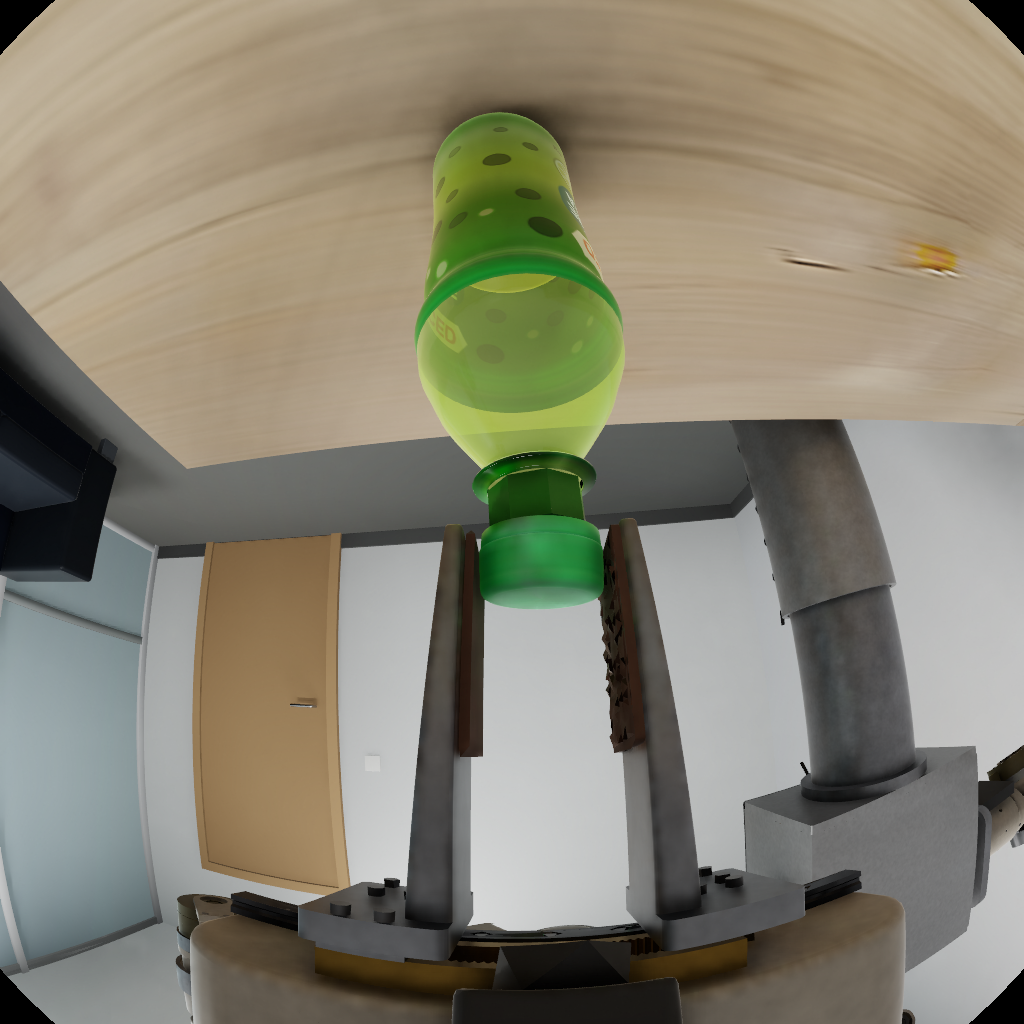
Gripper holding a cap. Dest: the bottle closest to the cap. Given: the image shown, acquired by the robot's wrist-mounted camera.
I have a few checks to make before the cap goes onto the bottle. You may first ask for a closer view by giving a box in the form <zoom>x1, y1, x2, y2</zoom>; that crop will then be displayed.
<zoom>450, 420, 640, 610</zoom>
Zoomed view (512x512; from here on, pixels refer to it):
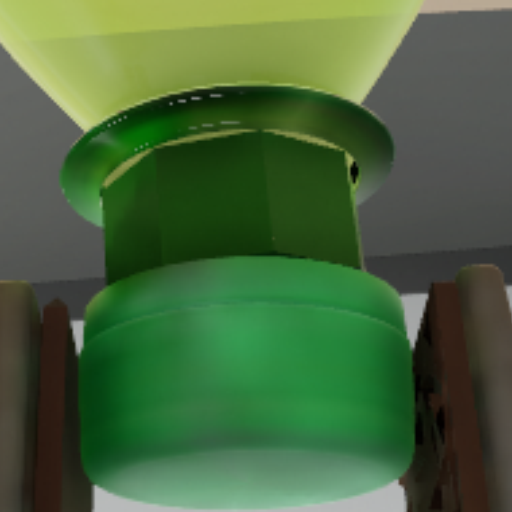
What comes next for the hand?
Tilt the cap's back end 4 degrees right, pivoting on its leading end. Then slide it straight on.
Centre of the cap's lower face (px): (243, 317)
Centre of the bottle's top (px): (242, 305)
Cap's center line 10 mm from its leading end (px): (247, 423)
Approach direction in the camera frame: [-0.07, -0.92, 0.39]
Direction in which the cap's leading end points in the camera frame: [-0.01, -0.92, 0.39]
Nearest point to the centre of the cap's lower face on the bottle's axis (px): (243, 319)
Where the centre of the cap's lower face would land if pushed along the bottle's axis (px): (242, 303)
